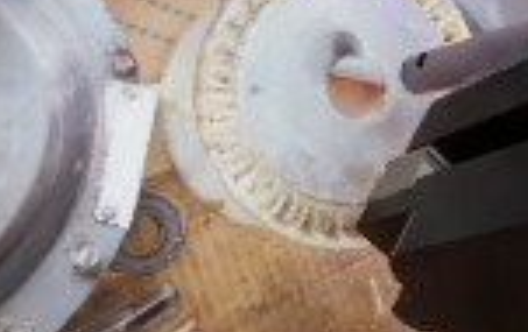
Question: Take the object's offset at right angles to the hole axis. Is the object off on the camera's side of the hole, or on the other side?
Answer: the camera's side
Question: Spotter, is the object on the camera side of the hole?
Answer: Yes
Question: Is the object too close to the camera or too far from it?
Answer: Too close
